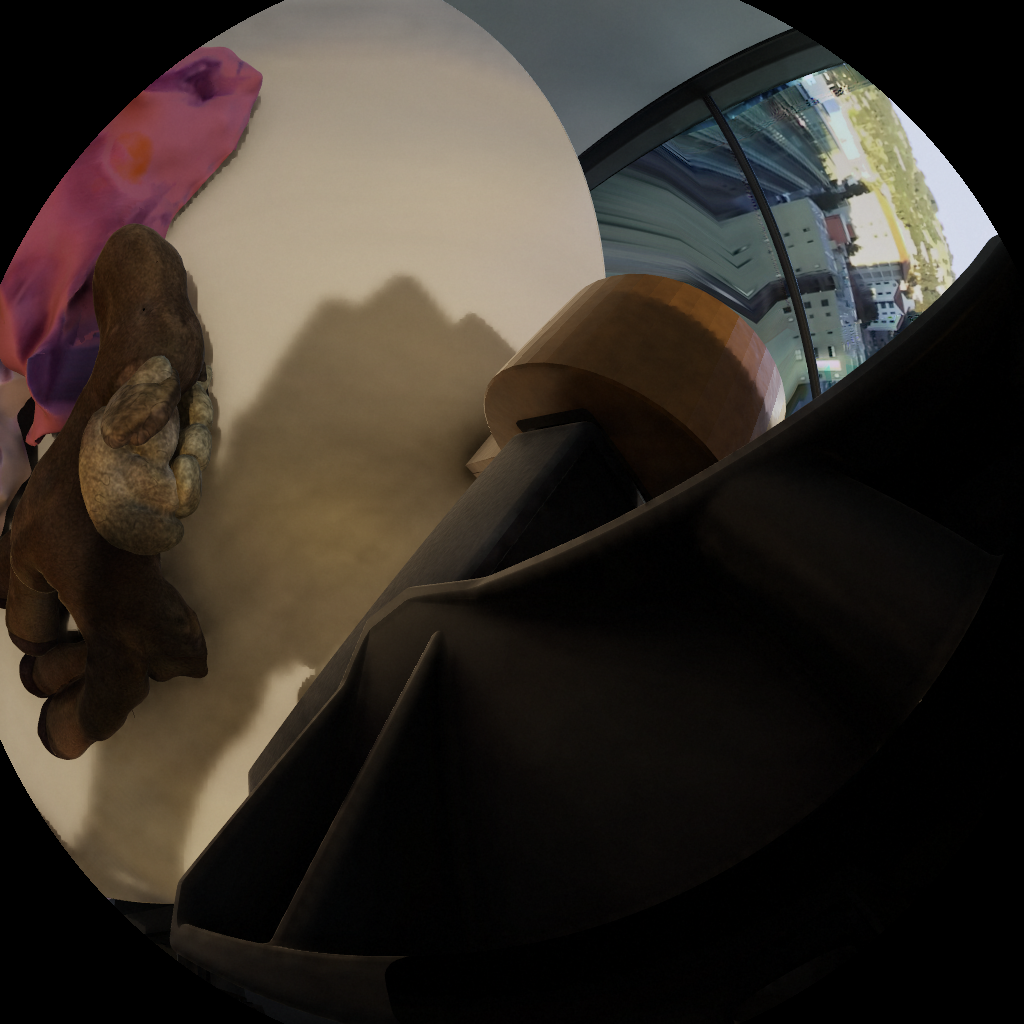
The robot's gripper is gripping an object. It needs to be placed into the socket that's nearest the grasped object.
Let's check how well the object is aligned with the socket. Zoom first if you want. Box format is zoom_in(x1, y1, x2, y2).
zoom_in(480, 270, 780, 570)
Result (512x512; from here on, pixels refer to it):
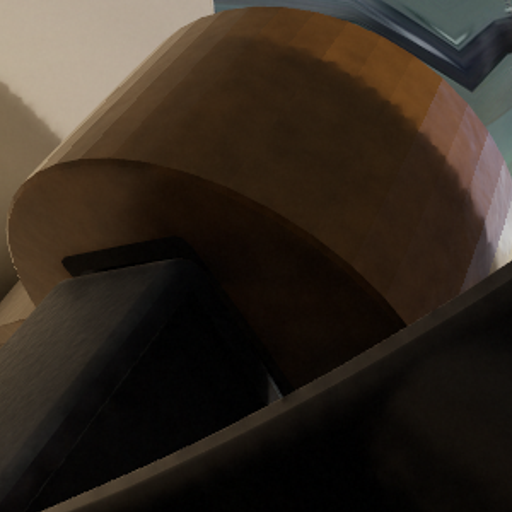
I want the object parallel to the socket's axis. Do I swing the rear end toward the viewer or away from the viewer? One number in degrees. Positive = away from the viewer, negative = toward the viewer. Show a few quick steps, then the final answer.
If it were straight, the object would be seen about 65° from end-on
It's seen about 59° from end-on
Its rear end leans 65 - 59 = 6° toward the viewer, so its leading end points away from the viewer
Final answer: 6
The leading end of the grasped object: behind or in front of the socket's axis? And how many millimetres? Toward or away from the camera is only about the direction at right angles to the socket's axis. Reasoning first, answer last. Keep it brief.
Leading end at (205, 370), socket at (208, 365)
Gap along the axis ≈ 6.8 mm
Pushed straight in, it lands at (224, 340)
Its miss has a component of 30.2 px toward the viewer
Scale that way ≈ 2.49 px/mm
Offset = 30.2 / 2.49 = 12.1 mm
Final answer: 12.1 mm in front
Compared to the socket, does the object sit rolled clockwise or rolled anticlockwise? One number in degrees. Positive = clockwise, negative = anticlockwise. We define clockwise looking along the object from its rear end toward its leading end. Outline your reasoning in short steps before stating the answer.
Across its leading end, its midline runs from (128, 263) to (264, 457)
Matched to the socket, that would run from (127, 263) to (266, 457)
So it's rolled about 1° clockwise
Final answer: 1
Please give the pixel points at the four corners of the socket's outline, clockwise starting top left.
(75, 272), (186, 255), (332, 459), (220, 438)
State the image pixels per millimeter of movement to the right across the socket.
5.3
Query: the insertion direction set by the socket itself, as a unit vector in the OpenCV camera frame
[0.58, -0.78, 0.25]
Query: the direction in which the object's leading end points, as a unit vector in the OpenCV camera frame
[0.58, -0.74, 0.34]
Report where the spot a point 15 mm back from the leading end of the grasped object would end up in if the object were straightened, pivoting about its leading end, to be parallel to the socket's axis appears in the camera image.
(158, 440)
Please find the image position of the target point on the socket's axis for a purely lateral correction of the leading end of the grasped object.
(190, 393)
